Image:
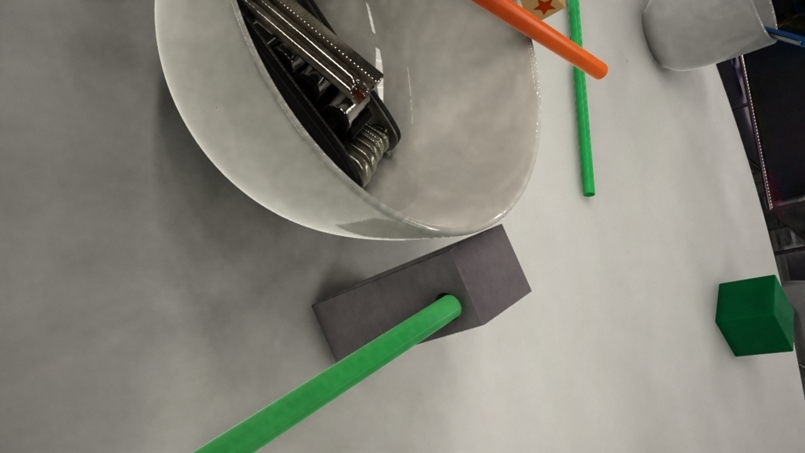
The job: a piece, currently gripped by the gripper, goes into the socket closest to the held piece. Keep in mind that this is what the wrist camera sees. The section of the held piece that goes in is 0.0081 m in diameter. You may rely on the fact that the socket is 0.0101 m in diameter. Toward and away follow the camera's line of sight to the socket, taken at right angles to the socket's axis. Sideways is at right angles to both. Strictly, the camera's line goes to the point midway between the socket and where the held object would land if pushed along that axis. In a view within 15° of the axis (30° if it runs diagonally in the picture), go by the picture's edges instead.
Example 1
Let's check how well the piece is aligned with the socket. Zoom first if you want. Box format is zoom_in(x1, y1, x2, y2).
zoom_in(400, 250, 500, 350)
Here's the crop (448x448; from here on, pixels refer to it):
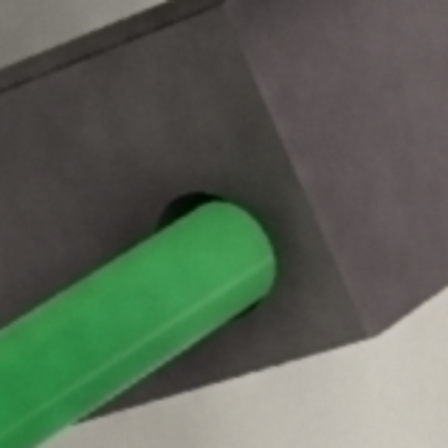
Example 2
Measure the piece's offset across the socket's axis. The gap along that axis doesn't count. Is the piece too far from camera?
No
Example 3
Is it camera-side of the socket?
Yes.
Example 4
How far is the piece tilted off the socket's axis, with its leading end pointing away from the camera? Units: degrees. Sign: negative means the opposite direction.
-6
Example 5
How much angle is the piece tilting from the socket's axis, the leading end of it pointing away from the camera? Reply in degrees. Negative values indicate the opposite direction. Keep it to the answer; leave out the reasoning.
-6
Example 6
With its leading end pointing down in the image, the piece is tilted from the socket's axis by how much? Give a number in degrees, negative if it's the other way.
-1
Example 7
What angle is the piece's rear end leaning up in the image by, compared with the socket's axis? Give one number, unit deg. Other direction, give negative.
-1
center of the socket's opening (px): x=210, y=256
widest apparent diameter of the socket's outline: 137 px
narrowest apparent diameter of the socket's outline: 103 px
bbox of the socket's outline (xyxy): [154, 192, 267, 320]
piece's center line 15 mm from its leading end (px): x=104, y=334
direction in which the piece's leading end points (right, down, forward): [0.65, -0.31, 0.69]
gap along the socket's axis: 0.6 mm
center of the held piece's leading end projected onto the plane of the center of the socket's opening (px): x=235, y=249
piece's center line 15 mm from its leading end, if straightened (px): x=115, y=323
